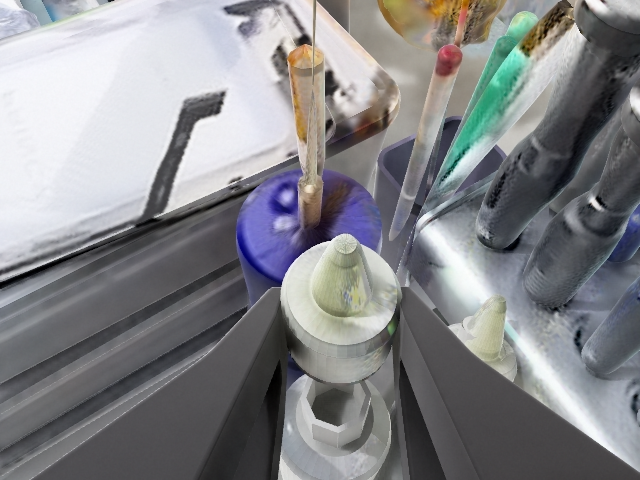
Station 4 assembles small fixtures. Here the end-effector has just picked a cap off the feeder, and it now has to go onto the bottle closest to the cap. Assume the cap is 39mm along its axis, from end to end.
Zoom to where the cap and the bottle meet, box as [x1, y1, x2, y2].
[170, 150, 500, 480]
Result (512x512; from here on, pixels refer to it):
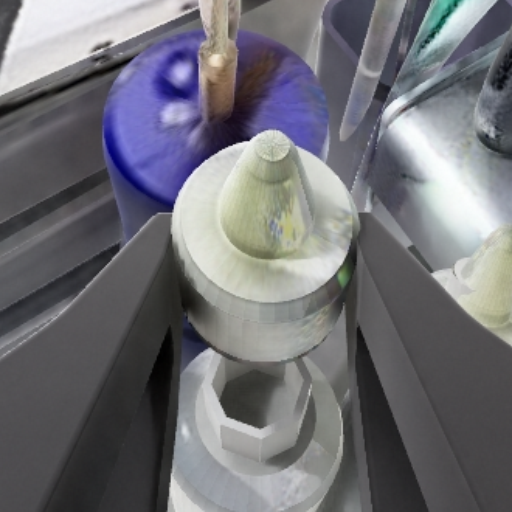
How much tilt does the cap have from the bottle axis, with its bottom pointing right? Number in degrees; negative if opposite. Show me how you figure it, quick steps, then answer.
Bottom at [260, 285]
30 mm back along its center line: [263, 183]
If it were straight, that would be at [263, 179]
The difference has a component of 0.1 px left
At about 9.34 px/mm, that's 0.1 / 9.34 = 0.0 mm
Its back end leans asin(0.0 / 30) = 0° that way
=> 0
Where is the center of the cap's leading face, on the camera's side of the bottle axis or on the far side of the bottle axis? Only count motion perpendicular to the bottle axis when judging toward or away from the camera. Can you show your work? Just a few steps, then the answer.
Bottom at [260, 285], bottle at [257, 382]
Gap along the axis ≈ 33.2 mm
Pushed straight on, it lands at [257, 360]
Its miss has a component of 22.1 px away from the camera
Scale that way ≈ 5.94 px/mm
Offset = 22.1 / 5.94 = 3.7 mm
=> Far side
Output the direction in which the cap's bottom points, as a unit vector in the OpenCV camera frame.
[0.02, 0.50, 0.86]
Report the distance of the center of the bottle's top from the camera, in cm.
15.4 cm
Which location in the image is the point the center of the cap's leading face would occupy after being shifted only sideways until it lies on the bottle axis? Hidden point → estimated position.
[259, 311]
